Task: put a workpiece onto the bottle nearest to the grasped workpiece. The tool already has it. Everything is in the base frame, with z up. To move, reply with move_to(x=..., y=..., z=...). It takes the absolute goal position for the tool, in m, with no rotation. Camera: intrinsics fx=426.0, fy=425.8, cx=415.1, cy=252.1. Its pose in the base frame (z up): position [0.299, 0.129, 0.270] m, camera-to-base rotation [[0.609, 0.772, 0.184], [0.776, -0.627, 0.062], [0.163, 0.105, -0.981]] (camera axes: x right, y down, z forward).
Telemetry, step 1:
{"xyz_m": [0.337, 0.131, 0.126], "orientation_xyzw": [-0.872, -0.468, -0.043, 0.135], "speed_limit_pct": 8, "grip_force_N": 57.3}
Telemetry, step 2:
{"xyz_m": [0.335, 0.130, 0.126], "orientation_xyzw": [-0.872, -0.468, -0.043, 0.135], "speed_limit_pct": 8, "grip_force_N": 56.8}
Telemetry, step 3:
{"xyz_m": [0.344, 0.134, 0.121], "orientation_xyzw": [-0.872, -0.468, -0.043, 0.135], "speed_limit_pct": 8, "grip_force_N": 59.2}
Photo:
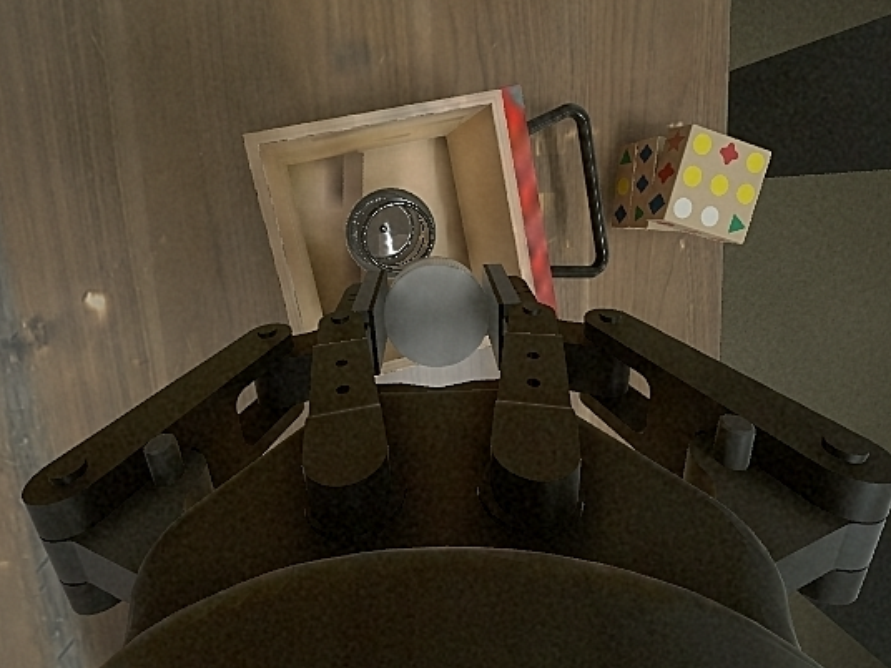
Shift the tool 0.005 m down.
move_to(x=0.344, y=0.134, z=0.116)
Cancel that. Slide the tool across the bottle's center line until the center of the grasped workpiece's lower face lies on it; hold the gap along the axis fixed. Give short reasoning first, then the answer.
Now at [0.344, 0.134, 0.121]
Move by [-0.025, 0.006, 0.000]
x: 0.344 - 0.025 = 0.319
y: 0.134 + 0.006 = 0.140
z: 0.121 + 0.000 = 0.121
Answer: move_to(x=0.319, y=0.140, z=0.121)
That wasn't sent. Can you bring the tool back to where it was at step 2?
move_to(x=0.335, y=0.130, z=0.126)
